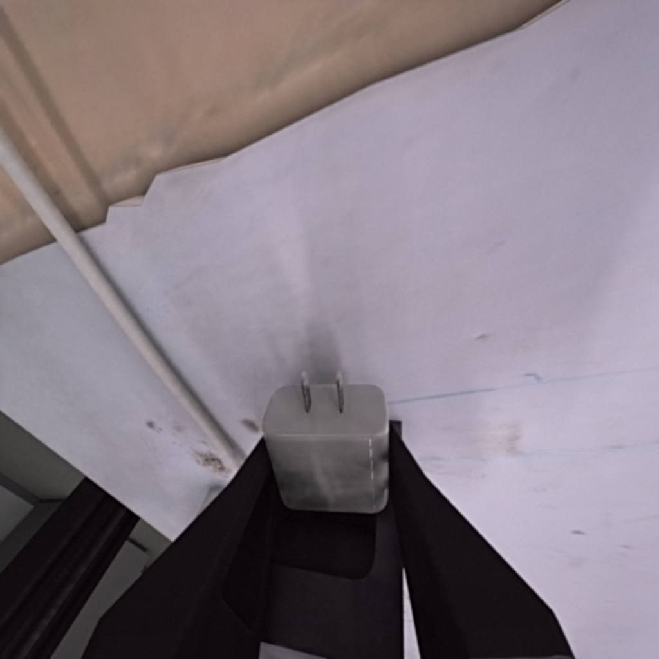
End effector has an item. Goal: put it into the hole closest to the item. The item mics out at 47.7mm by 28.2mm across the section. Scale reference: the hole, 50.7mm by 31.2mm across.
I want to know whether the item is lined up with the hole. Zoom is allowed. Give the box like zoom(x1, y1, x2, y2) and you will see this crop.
zoom(190, 340, 490, 640)
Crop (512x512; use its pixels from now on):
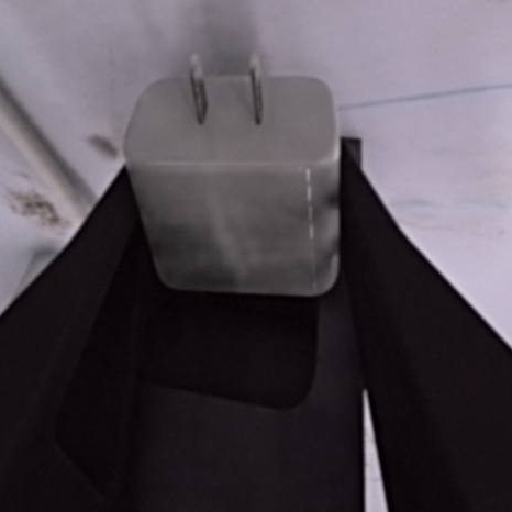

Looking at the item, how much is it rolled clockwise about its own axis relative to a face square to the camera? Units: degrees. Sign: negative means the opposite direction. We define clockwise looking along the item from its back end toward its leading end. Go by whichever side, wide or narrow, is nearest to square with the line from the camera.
12

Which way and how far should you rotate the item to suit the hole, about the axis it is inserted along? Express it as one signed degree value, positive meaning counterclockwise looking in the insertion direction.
-6°

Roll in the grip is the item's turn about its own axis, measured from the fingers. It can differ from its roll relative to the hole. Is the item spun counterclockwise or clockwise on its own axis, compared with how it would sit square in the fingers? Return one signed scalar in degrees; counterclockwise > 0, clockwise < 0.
-5

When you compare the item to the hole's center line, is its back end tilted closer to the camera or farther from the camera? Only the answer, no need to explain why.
Farther

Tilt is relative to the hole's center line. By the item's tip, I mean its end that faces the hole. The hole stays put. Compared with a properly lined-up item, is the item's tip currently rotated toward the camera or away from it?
The tip is rotated 4° toward the camera.

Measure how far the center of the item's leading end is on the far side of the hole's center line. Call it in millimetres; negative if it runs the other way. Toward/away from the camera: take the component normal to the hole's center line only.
15.0

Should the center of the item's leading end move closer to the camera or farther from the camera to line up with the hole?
Closer

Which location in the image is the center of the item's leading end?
x=248, y=245

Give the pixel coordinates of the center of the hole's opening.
x=215, y=318

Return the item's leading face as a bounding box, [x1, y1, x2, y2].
[154, 200, 338, 300]

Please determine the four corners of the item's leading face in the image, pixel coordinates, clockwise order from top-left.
x=175, y=200, x=332, y=203, x=338, y=300, x=154, y=291

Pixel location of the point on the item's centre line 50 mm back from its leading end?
x=230, y=110

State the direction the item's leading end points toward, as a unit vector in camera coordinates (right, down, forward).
[0.09, 0.86, 0.50]

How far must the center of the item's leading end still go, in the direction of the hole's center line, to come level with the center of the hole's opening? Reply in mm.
2.9 mm

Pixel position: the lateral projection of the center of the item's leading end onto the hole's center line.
x=214, y=313
